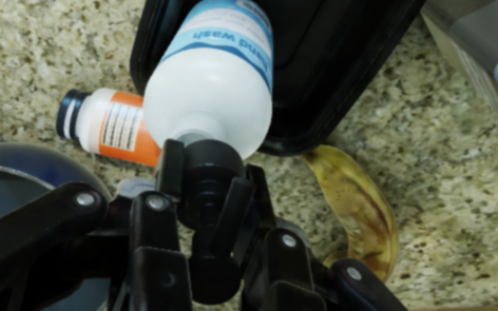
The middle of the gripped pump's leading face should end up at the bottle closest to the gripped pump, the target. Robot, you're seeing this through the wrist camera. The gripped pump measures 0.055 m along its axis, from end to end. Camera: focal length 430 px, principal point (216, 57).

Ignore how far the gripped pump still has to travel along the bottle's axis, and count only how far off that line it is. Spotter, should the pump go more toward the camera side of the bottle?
No
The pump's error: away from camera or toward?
Toward the camera.
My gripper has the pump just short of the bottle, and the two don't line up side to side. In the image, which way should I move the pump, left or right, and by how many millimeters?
Left, 7 mm
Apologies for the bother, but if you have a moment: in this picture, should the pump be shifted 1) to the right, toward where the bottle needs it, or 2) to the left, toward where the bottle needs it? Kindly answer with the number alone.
2
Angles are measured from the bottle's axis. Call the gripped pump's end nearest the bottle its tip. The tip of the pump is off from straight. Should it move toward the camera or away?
toward
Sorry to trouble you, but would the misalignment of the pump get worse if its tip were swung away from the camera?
Yes
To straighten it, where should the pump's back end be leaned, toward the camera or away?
It should be leaned away from the camera.
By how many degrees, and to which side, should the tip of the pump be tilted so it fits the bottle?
7° to the right
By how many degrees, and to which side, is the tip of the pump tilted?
7° to the left
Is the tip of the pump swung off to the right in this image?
No.
